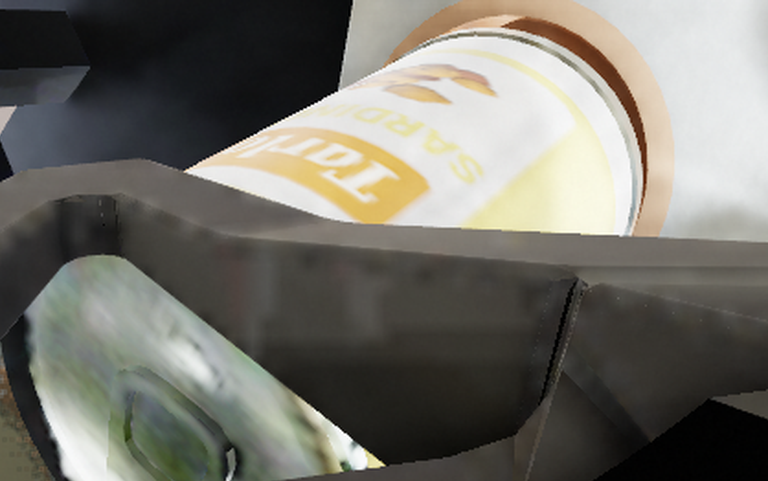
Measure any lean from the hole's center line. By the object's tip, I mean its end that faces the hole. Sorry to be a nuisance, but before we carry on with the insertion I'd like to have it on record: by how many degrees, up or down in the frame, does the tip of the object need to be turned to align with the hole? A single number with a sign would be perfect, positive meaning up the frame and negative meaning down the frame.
-11°
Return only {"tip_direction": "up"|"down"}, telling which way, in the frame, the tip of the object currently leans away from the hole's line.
{"tip_direction": "up"}
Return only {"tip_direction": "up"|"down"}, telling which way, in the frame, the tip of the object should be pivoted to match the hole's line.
{"tip_direction": "down"}
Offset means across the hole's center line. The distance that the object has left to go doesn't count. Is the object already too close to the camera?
Yes
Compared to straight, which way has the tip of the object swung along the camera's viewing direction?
Away from the camera
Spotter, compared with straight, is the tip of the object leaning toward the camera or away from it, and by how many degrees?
Away from the camera, 3°
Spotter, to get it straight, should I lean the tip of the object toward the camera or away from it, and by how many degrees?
Toward the camera, 3°
